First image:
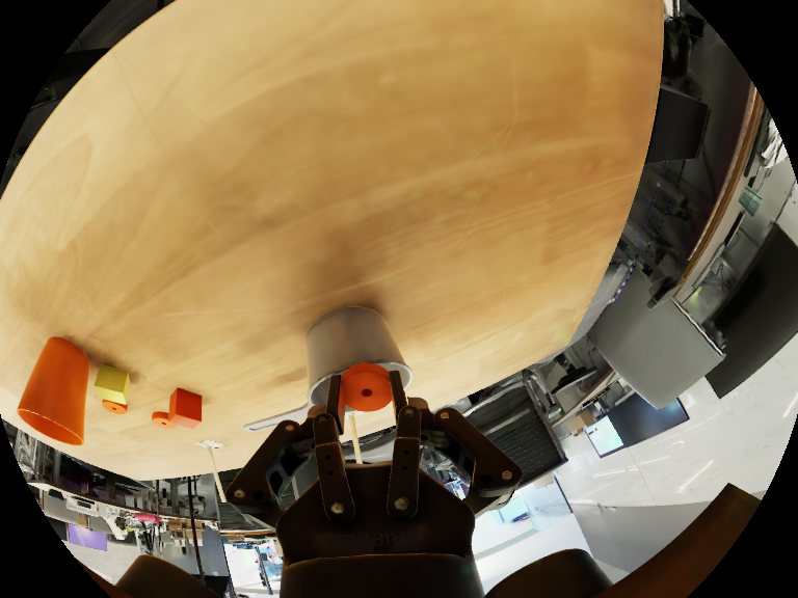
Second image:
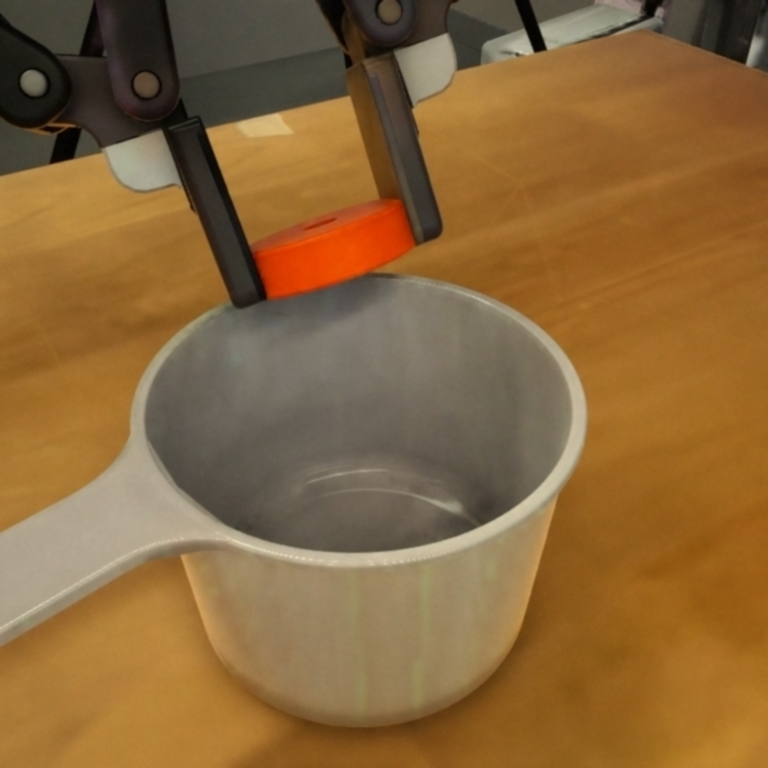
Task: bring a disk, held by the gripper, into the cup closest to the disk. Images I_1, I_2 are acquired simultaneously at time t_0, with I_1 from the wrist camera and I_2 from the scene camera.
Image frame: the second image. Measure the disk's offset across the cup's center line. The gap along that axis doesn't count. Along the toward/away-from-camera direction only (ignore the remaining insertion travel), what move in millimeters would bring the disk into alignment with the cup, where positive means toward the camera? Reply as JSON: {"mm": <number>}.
{"mm": 29.8}
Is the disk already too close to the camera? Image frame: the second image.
No
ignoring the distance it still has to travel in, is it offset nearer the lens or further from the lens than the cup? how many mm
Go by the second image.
further from the lens, 29.8 mm
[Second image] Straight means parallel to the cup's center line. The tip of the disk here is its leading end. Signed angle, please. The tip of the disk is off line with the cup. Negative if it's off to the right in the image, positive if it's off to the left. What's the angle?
-17°
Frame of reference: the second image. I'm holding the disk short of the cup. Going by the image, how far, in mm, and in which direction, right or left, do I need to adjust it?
3.9 mm, right
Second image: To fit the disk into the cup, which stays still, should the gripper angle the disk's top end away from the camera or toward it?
Angle the top end 22 degrees toward the camera.
